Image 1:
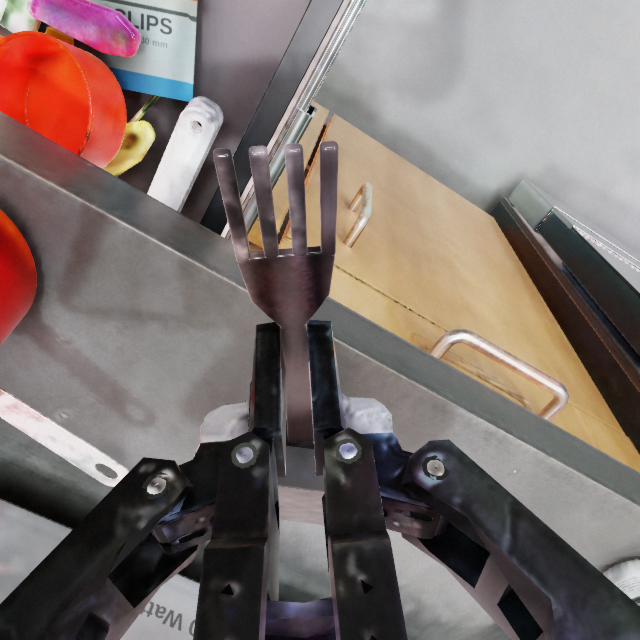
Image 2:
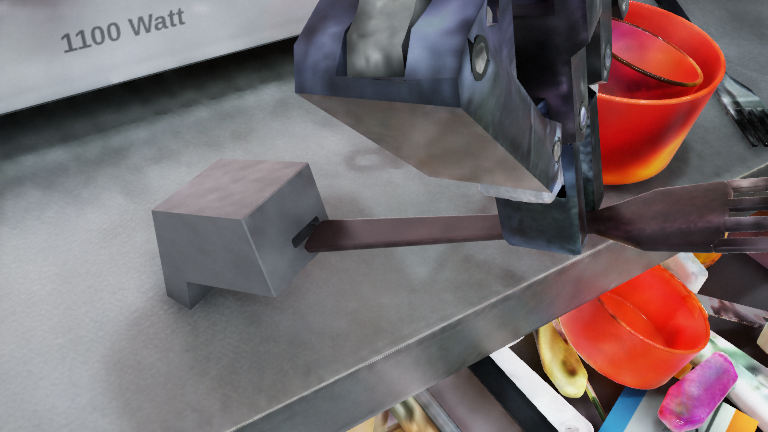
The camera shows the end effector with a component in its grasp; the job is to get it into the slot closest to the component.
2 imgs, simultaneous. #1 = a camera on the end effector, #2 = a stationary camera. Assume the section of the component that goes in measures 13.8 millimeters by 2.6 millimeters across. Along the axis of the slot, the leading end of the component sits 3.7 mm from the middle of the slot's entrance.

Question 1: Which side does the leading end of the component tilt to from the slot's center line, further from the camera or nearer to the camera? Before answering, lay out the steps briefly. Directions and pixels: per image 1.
If it were straight, the component would be seen about 25° from end-on
It's seen about 19° from end-on
Its back end leans 25 - 19 = 6° nearer to the camera, so its leading end points further from the camera
=> further

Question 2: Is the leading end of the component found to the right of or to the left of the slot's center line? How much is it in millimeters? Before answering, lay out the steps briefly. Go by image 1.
Leading end at (304, 439), slot at (299, 443)
Gap along the axis ≈ 3.7 mm
Pushed straight in, it lands at (304, 443)
Its miss has a component of 4.4 px to the right
Scale that way ≈ 2.3 px/mm
Offset = 4.4 / 2.3 = 1.9 mm
=> 1.9 mm right

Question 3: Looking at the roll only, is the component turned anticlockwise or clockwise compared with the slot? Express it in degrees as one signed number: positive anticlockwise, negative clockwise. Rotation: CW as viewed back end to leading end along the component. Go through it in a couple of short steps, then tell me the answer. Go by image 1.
Across its leading end, its midline runs from (289, 440) to (319, 438)
Matched to the slot, that would run from (289, 437) to (319, 441)
So it's rolled about 12° anticlockwise
=> +12

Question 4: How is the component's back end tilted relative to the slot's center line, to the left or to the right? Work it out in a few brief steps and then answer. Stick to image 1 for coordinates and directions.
Leading end at (304, 439)
50 mm back along its center line: (299, 393)
If it were straight, that would be at (307, 378)
The difference has a component of 7.5 px to the left
At about 2.83 px/mm, that's 7.5 / 2.83 = 2.7 mm
Its back end leans asin(2.7 / 50) = 3° that way, so its leading end points to the right
=> left

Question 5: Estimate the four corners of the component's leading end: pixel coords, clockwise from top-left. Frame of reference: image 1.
(289, 437), (318, 435), (319, 441), (289, 443)

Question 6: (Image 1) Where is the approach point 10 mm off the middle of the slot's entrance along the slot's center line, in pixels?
(300, 432)

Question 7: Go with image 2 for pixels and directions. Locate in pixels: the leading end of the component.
(311, 236)

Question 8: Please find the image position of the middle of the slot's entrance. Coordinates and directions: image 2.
(306, 232)

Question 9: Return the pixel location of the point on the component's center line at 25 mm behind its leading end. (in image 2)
(370, 233)

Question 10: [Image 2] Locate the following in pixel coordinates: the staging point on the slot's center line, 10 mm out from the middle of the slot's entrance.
(329, 234)

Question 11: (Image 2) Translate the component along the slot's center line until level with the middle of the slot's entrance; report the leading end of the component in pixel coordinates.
(303, 235)
